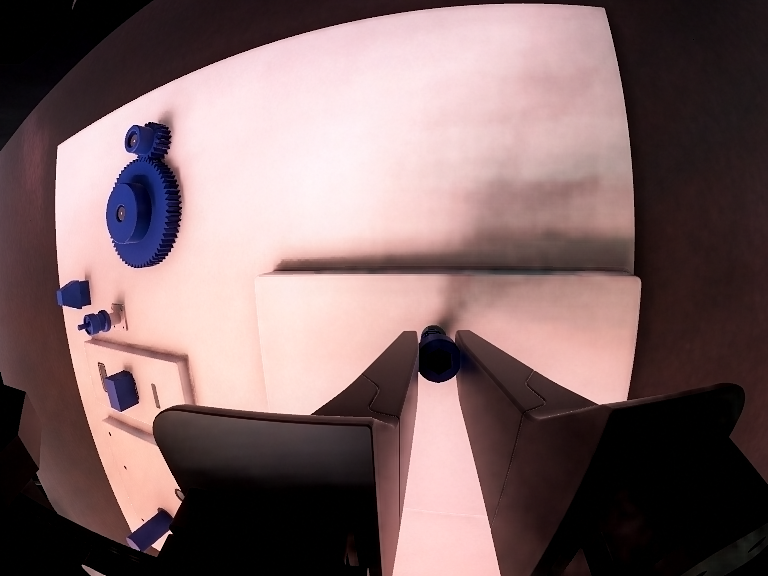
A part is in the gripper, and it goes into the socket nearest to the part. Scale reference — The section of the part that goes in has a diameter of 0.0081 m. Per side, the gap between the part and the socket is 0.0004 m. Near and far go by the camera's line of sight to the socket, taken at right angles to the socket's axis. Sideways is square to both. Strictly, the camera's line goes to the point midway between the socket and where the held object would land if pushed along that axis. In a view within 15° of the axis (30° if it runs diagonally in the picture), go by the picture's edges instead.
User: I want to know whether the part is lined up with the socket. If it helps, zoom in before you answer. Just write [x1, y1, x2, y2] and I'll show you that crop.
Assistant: [380, 290, 480, 390]
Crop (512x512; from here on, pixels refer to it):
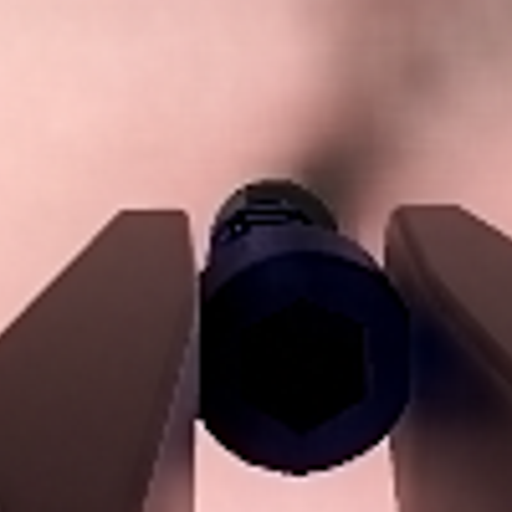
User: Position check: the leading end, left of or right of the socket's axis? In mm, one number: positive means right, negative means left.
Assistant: 0
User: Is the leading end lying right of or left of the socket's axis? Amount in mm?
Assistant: 0 mm
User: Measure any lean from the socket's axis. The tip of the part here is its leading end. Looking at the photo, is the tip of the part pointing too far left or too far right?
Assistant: It's pointing too far left.
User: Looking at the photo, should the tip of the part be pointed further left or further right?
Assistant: It should be pointed further right.
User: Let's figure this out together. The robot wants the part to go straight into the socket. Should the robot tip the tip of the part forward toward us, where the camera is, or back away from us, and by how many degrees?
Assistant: Forward toward us, 10 degrees.
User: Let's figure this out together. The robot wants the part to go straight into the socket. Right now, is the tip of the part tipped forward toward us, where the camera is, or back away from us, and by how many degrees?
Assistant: Back away from us, 10 degrees.
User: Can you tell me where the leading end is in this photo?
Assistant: [265, 258]
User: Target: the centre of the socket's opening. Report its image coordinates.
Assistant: [274, 243]
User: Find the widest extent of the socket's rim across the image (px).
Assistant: 128 px
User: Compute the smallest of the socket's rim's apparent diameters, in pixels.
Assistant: 122 px
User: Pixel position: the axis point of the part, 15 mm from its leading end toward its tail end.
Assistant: [282, 308]
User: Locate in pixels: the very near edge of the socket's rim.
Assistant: [304, 189]
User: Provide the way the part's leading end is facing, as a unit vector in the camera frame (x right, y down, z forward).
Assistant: [0.06, -0.06, 1.00]
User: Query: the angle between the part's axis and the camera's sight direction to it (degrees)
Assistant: 12°
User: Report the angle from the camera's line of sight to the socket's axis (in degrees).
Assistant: 18°
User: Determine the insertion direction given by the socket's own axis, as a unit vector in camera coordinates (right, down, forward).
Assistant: [0.28, -0.14, 0.95]
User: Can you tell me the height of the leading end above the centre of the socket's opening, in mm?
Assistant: 3 mm
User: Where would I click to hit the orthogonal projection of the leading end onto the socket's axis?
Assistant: [267, 257]
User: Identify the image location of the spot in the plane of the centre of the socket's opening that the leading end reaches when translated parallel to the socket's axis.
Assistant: [272, 244]
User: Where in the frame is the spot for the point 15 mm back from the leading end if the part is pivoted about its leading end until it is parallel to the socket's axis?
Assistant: [226, 327]
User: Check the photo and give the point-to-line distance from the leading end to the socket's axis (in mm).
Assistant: 0 mm
